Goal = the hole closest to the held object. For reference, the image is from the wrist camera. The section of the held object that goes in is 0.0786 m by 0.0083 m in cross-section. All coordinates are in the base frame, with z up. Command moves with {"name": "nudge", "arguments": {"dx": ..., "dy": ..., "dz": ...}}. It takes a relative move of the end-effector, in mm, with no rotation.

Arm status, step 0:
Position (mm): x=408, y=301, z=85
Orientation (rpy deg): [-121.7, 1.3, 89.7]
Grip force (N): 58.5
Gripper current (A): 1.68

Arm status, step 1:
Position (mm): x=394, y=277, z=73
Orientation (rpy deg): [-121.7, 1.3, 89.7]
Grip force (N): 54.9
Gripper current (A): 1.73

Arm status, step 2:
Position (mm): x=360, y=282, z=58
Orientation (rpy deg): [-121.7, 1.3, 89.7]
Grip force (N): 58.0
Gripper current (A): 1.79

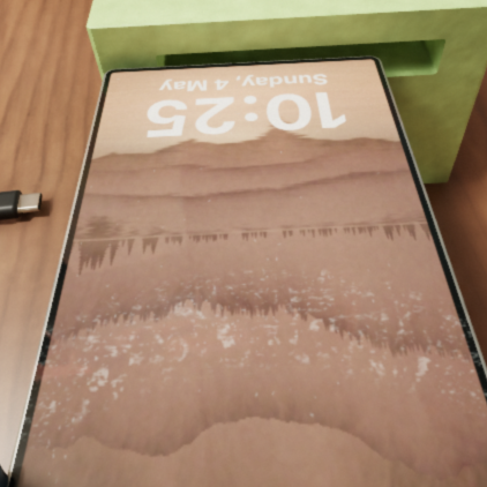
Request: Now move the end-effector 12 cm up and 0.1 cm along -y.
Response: {"name": "nudge", "arguments": {"dx": 0, "dy": -1, "dz": 120}}
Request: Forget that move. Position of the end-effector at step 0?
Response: x=408, y=301, z=85
